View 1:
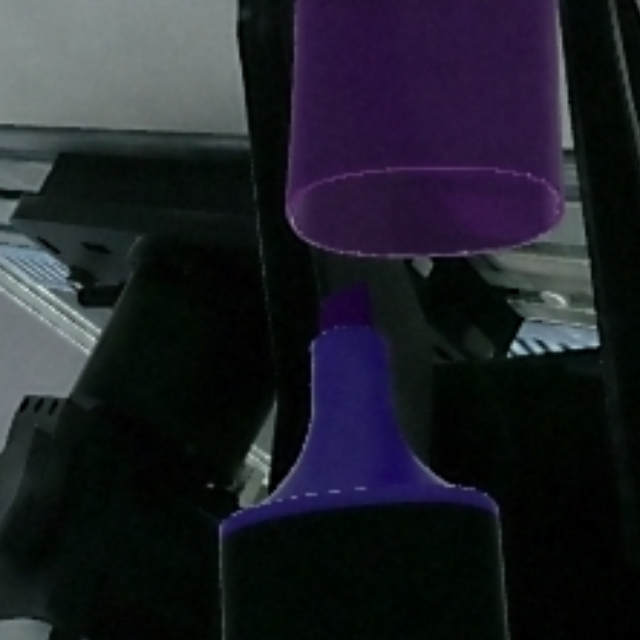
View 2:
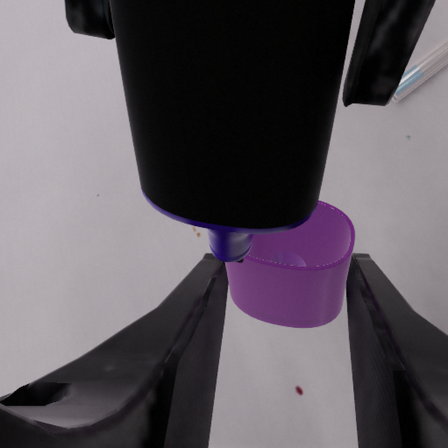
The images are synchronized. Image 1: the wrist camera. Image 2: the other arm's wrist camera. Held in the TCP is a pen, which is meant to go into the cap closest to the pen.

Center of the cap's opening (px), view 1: (425, 214)
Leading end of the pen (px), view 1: (346, 285)
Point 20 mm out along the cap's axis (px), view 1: (423, 404)
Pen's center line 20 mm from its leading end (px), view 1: (356, 465)
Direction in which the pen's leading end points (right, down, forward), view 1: [-0.06, -0.96, 0.27]
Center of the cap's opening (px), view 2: (286, 229)
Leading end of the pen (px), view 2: (231, 258)
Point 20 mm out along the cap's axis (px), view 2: (286, 171)
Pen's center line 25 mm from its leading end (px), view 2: (231, 186)
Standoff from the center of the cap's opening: 2.2 mm
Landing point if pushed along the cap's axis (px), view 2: (231, 264)
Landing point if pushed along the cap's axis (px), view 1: (346, 266)
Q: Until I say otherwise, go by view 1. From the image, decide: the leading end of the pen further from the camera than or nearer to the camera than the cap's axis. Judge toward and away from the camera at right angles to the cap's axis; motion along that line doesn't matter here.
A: Further
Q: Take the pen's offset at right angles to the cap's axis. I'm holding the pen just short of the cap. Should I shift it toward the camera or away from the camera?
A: I should shift it toward the camera.
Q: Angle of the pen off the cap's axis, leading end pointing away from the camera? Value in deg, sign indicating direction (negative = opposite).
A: 1
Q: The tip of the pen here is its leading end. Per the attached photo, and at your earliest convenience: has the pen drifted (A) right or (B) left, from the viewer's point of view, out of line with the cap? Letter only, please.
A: B
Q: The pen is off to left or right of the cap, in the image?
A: Left
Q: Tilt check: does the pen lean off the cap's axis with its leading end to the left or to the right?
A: Left
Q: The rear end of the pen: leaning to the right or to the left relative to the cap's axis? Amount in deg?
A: Right, 4°
